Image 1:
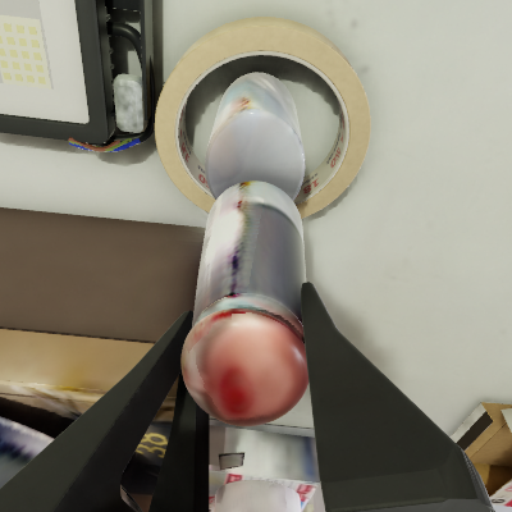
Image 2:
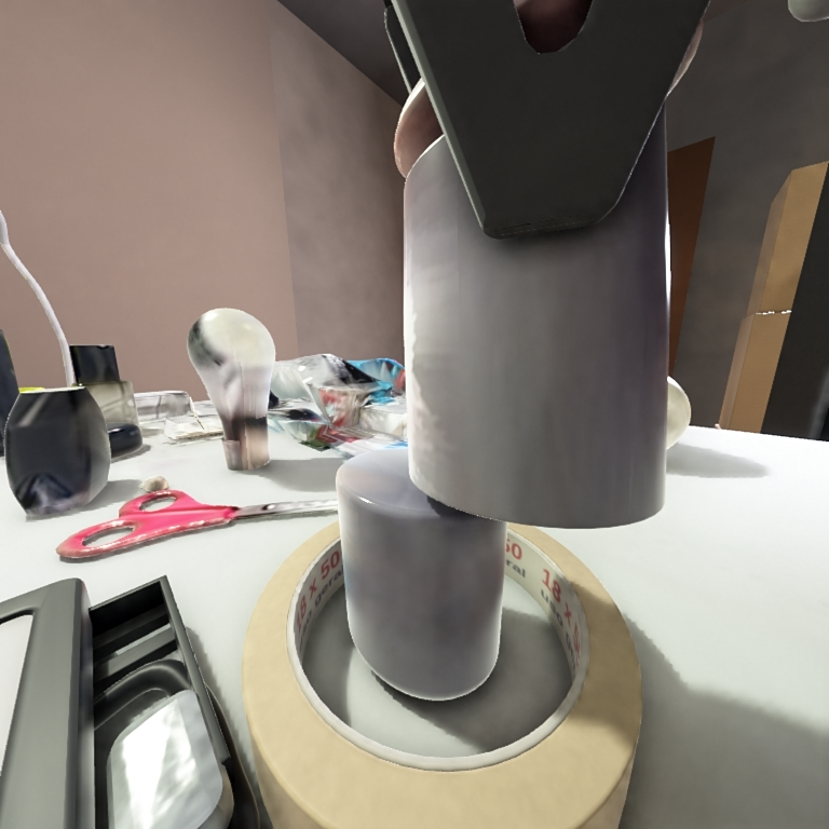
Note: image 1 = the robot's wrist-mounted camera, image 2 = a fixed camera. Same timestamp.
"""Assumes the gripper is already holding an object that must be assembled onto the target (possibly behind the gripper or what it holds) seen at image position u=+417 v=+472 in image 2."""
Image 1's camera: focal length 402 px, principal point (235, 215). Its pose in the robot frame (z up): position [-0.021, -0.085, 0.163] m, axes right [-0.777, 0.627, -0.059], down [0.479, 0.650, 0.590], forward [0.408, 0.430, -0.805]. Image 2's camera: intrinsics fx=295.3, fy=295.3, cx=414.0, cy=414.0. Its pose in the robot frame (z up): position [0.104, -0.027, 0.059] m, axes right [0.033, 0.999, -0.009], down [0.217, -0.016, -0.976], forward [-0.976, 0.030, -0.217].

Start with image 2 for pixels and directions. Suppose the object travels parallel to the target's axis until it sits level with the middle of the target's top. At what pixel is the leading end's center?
(514, 499)
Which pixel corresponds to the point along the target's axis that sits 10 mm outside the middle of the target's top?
(417, 436)
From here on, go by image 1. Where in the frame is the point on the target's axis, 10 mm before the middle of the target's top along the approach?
(253, 185)
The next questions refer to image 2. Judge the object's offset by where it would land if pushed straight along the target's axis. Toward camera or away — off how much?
11.5 mm toward the camera.
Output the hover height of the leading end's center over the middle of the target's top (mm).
5.7 mm
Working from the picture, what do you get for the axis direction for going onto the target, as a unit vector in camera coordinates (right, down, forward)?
[0.01, 0.98, 0.22]
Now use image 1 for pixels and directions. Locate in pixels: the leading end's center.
(254, 233)
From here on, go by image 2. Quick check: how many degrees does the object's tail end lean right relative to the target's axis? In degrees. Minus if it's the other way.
-4
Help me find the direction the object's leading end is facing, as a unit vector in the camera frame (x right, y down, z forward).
[0.07, 0.98, 0.18]
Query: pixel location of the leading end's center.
(515, 474)
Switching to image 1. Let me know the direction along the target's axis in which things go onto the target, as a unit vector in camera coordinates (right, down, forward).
[0.06, -0.59, 0.80]
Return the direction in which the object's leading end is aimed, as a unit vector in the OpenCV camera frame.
[0.06, -0.54, 0.84]
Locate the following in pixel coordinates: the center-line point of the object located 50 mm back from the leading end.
(250, 326)
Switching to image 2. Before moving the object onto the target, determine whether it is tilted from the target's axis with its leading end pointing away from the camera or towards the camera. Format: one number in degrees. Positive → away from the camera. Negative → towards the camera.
-2
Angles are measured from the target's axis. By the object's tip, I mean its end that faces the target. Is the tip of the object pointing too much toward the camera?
Yes
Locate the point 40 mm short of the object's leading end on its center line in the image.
(514, 279)
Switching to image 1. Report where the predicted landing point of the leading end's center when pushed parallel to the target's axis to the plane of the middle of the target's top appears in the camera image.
(254, 225)
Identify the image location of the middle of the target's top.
(254, 172)
